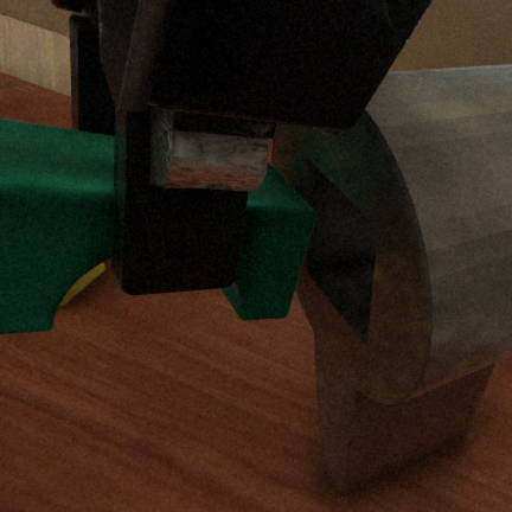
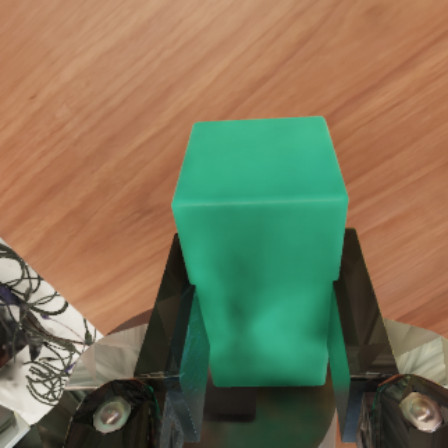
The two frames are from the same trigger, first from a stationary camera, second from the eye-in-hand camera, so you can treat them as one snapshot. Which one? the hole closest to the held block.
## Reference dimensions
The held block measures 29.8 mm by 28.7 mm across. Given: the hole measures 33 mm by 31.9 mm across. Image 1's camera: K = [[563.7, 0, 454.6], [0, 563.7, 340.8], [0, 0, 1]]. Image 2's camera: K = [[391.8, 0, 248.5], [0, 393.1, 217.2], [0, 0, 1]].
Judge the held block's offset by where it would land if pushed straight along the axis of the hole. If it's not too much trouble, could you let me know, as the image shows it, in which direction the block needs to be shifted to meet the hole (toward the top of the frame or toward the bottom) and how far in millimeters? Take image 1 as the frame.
Toward the bottom of the frame, 6.6 mm
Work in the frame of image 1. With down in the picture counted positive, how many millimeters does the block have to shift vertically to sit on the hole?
6.6 mm
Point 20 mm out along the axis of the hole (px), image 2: (193, 311)
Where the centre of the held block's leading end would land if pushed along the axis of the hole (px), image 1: (301, 233)
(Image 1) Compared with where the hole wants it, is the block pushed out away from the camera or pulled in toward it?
Pushed out
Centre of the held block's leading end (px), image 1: (277, 238)
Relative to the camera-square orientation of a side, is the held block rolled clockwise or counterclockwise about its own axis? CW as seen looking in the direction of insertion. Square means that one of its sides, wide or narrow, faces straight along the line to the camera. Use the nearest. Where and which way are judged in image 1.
Clockwise
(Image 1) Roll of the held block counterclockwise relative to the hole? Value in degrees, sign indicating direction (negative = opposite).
1.3
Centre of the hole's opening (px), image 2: (201, 370)
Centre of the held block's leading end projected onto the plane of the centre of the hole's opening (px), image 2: (268, 354)
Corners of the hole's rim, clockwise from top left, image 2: (160, 331), (259, 331), (255, 422), (125, 421)
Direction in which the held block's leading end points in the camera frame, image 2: [0.06, 0.77, 0.64]
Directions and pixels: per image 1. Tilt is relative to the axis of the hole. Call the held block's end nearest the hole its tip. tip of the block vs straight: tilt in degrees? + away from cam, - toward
+10.1°
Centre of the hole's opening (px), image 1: (337, 254)
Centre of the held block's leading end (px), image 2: (267, 337)
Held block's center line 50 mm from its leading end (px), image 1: (31, 226)
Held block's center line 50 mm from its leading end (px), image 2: (260, 195)
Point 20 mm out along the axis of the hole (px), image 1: (252, 274)
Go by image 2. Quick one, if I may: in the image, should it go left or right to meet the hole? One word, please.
left
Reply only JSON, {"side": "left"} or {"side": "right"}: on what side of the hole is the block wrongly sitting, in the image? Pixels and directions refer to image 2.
{"side": "right"}
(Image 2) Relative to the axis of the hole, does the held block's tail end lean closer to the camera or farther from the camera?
Closer
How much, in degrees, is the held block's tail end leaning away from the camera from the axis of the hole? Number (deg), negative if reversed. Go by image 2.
-16.6
